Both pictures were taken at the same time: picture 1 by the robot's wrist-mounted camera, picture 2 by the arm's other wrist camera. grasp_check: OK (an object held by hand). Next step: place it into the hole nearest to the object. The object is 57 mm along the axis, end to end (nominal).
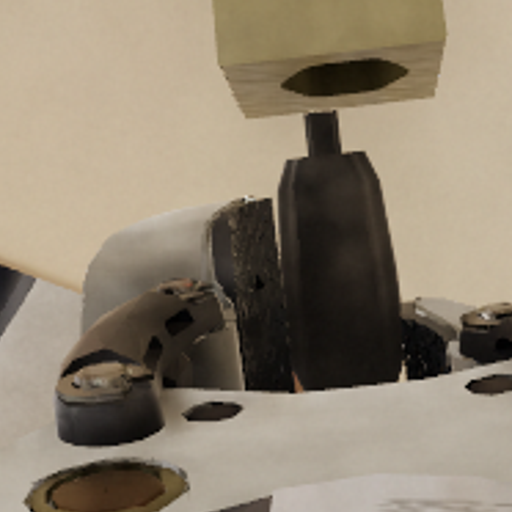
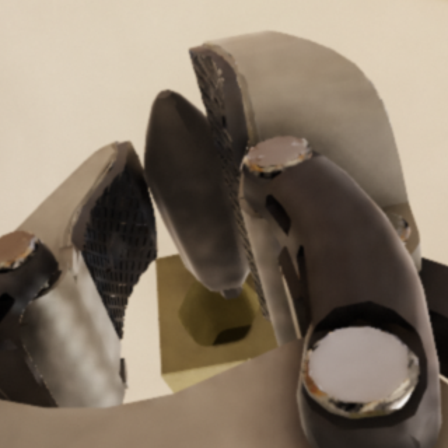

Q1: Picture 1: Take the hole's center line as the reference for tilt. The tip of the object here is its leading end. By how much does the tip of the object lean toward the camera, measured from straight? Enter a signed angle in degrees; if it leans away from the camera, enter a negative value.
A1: 12°
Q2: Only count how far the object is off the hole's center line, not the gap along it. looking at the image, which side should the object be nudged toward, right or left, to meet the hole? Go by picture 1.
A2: right
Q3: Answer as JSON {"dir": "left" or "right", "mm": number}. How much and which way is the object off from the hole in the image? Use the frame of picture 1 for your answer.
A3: {"dir": "left", "mm": 5}
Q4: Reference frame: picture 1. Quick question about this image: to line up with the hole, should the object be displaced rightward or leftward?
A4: It should be displaced rightward.
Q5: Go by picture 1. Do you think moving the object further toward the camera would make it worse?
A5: No
